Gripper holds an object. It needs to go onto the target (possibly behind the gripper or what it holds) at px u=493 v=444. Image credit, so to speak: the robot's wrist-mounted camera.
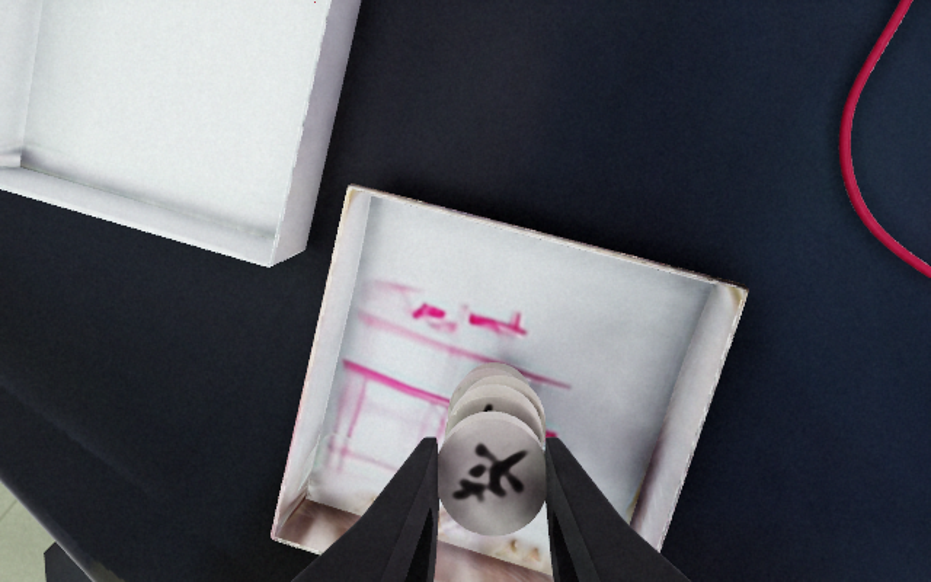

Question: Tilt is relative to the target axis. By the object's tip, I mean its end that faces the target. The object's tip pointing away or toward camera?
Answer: away

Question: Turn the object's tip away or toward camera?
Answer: toward

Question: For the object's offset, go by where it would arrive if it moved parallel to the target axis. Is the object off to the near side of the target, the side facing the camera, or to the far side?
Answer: far
